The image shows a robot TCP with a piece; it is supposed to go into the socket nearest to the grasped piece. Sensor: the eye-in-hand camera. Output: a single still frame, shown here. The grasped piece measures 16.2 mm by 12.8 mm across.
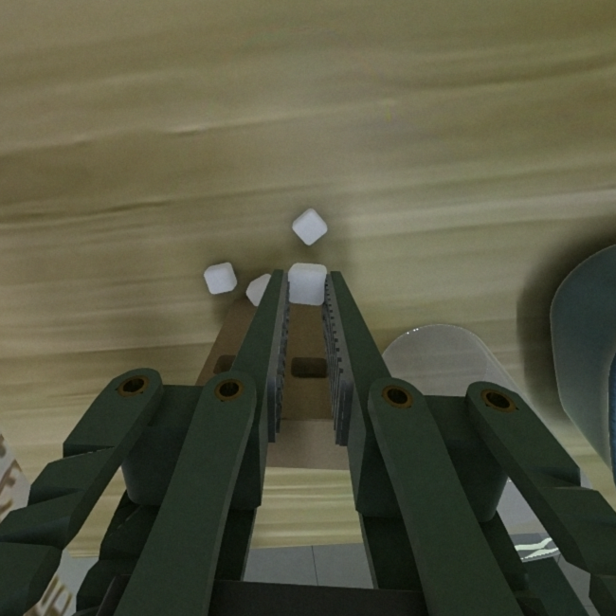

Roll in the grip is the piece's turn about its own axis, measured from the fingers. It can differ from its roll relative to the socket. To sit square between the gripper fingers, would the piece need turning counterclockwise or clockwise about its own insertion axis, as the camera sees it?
Counterclockwise
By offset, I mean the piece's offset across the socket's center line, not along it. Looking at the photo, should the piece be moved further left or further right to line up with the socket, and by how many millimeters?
Further right, 2.2 mm
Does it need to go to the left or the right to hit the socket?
right
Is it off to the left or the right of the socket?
left
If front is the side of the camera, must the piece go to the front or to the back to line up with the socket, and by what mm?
To the front, 6.9 mm.
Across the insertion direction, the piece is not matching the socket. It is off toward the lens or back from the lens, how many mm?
Back from the lens, 6.9 mm.
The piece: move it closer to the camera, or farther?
Closer
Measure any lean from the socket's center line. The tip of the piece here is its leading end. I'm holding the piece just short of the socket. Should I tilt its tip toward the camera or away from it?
Away from the camera.
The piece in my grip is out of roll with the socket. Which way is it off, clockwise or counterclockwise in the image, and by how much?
Clockwise, by 9°.
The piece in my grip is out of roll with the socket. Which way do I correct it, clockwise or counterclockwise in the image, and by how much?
Counterclockwise, by 9°.
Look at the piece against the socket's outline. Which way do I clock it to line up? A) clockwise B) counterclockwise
B
